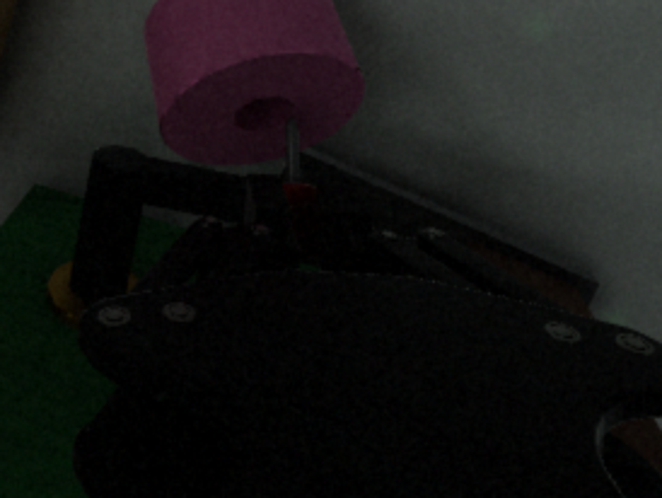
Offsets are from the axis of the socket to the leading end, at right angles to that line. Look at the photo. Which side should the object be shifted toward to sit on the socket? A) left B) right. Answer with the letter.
A
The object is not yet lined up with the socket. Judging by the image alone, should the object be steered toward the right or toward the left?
Toward the left
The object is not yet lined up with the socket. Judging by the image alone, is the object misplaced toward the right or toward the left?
Toward the right
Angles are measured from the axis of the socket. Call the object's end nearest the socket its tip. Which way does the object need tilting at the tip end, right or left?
Left
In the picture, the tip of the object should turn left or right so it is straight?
left
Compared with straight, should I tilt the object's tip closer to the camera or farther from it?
Farther from the camera.
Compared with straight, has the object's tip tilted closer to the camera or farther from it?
Closer to the camera.
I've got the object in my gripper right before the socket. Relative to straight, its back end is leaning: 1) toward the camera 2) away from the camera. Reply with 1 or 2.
2
